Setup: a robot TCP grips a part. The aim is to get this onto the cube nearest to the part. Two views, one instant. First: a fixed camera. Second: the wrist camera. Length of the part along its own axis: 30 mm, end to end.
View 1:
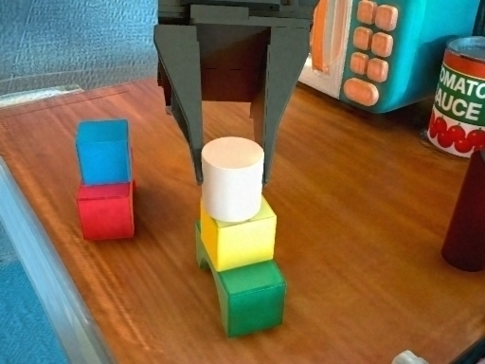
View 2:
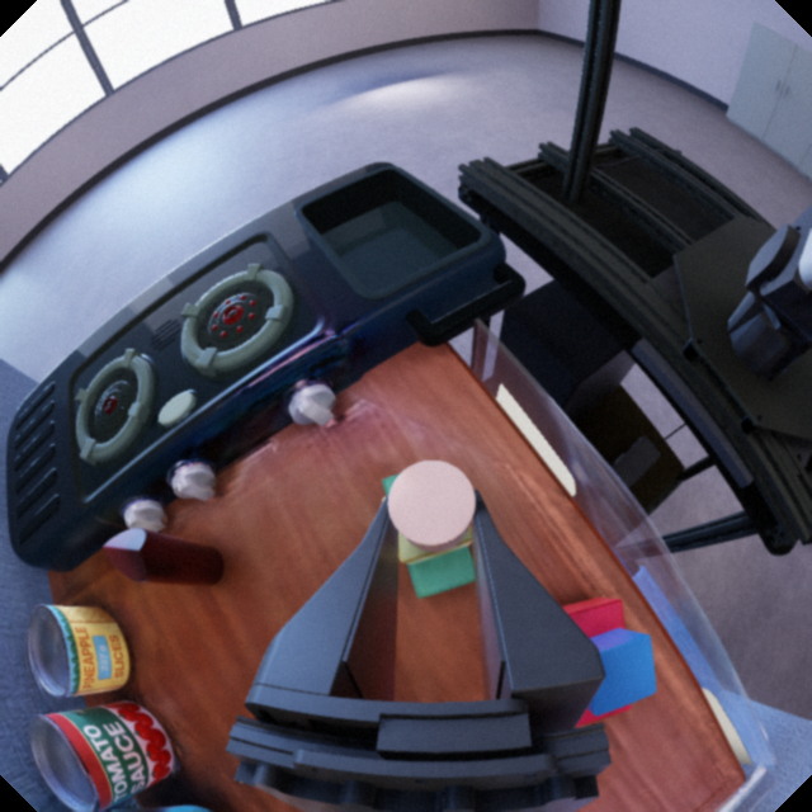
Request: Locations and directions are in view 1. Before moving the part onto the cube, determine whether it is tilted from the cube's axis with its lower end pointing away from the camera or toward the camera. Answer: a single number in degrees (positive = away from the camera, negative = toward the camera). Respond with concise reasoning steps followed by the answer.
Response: If it were straight, the part would be seen about 54° from end-on
It's seen about 53° from end-on
Its rear end leans 54 - 53 = 1° toward the camera, so its lower end points away from the camera
Answer: 1
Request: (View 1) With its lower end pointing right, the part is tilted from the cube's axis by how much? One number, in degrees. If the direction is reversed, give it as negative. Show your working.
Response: Lower end at (231, 204)
20 mm back along its center line: (232, 170)
If it were straight, that would be at (232, 169)
The difference has a component of 0.1 px right
At about 2.14 px/mm, that's 0.1 / 2.14 = 0.0 mm
Its rear end leans asin(0.0 / 20) = 0° that way
Answer: 0
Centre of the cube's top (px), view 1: (238, 205)
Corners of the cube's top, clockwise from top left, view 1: (199, 194), (256, 184), (279, 216), (217, 229)
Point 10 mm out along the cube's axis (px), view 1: (238, 188)
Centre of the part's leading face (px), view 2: (434, 517)
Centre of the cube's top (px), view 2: (426, 518)
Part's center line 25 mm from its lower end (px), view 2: (432, 504)
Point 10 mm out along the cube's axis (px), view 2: (425, 515)
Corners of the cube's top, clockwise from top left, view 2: (379, 497), (450, 473), (475, 539), (401, 565)
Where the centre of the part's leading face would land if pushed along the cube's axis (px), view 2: (434, 517)
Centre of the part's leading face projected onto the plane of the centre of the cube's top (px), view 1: (231, 205)
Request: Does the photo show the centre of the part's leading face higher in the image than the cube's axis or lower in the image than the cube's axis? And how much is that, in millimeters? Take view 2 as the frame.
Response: Higher, 0.5 mm
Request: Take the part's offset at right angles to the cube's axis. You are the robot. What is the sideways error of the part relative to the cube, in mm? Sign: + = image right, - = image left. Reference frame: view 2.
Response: +3.2 mm
